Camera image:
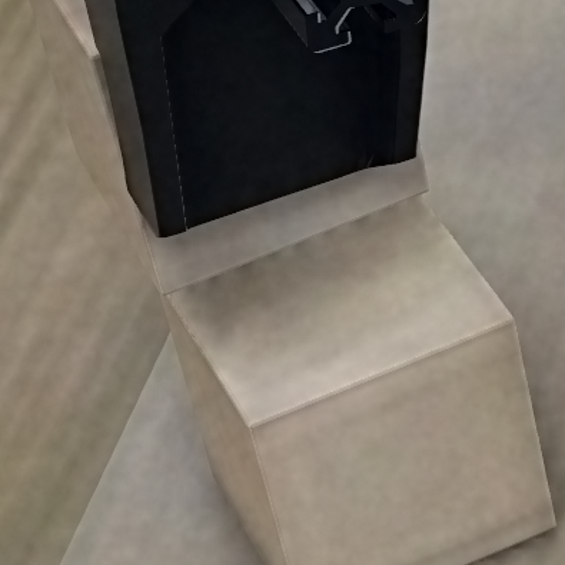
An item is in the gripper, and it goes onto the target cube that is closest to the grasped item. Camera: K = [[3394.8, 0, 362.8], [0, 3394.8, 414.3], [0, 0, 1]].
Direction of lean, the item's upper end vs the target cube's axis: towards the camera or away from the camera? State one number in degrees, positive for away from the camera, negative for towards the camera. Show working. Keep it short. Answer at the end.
If it were straight, the item would be seen about 55° from end-on
It's seen about 55° from end-on
Its upper end leans 55 - 55 = 0°
=> 0
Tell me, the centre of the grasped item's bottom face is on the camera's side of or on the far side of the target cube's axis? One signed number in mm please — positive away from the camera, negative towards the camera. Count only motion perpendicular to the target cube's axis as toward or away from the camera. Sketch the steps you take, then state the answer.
Leading end at (249, 172), target cube at (329, 294)
Gap along the axis ≈ 11.1 mm
Pushed straight on, it lands at (272, 258)
Its miss has a component of 48.3 px away from the camera
Scale that way ≈ 5.96 px/mm
Offset = 48.3 / 5.96 = 8.1 mm
=> 8.1
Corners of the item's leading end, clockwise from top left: (76, 154), (330, 55), (432, 192), (162, 299)
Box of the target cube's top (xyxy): [151, 171, 516, 426]
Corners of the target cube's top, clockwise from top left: (151, 272), (406, 171), (516, 317), (246, 426)
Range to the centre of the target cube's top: 34.0 cm
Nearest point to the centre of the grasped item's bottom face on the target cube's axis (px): (307, 207)
